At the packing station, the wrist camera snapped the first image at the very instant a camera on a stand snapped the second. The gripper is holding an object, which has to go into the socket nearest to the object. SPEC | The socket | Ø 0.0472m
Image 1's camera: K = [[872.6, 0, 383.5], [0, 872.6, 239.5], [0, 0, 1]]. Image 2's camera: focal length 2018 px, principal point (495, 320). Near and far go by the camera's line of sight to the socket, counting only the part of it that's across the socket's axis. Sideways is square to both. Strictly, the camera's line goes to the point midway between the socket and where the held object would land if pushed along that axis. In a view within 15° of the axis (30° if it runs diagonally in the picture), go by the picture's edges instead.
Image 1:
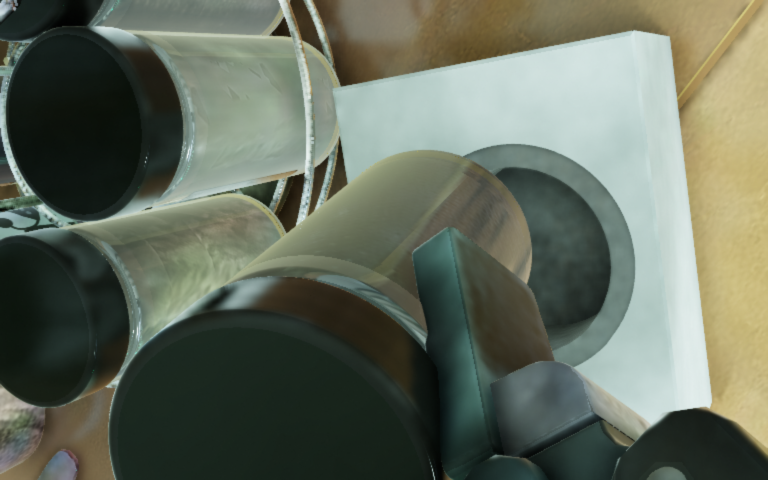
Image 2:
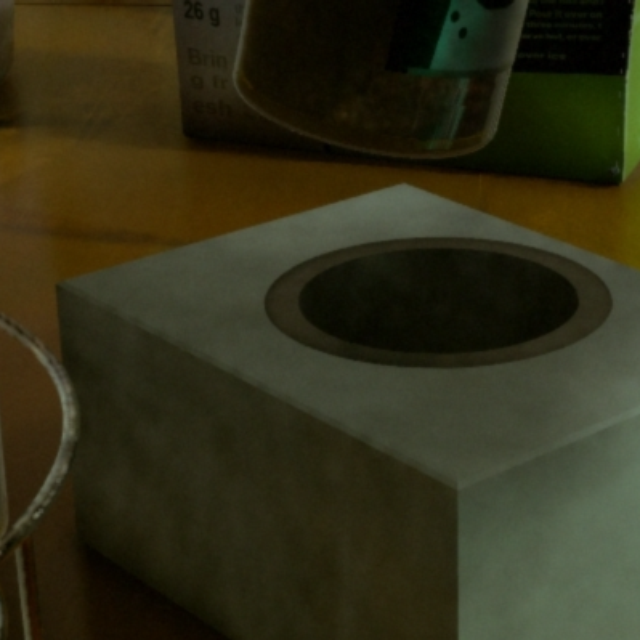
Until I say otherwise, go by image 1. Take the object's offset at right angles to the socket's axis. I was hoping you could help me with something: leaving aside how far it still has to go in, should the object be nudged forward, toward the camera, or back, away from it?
forward

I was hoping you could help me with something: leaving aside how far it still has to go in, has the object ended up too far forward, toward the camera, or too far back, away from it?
back

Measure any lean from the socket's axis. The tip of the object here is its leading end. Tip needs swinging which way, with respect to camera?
Toward the camera.

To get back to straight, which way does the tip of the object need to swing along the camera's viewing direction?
Toward the camera

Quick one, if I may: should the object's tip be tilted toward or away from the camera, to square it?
Toward

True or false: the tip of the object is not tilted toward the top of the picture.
False

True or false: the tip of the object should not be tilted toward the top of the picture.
True

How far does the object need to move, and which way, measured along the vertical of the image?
12.4 mm toward the bottom

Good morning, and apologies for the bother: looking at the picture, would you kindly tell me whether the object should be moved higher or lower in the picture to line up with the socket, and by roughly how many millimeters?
Lower, by 12.4 mm
